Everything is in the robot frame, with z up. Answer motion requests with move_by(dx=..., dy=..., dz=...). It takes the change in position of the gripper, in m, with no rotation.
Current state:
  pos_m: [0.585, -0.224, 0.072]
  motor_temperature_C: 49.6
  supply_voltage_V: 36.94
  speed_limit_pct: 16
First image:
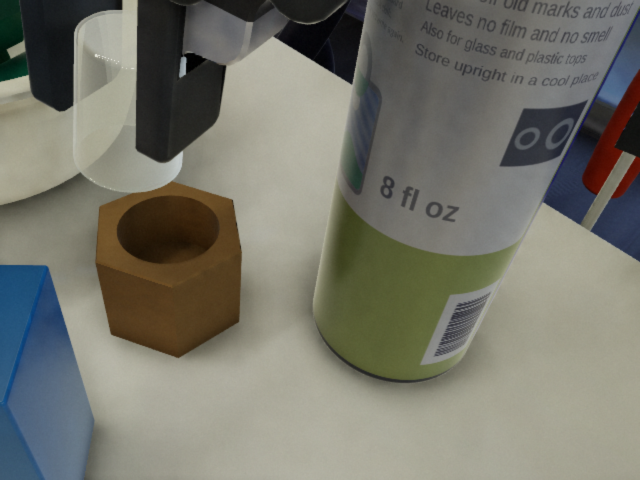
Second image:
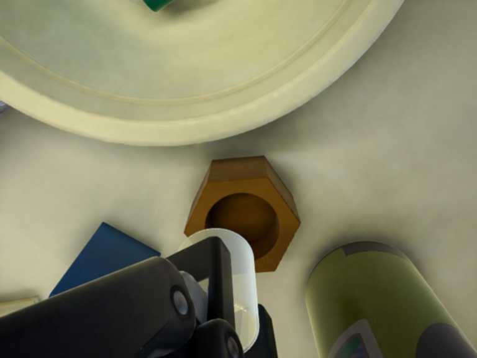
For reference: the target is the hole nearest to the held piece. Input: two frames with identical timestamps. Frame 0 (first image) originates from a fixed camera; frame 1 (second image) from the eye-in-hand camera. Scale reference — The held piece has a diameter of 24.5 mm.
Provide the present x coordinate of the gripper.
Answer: 0.585
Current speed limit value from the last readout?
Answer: 16%
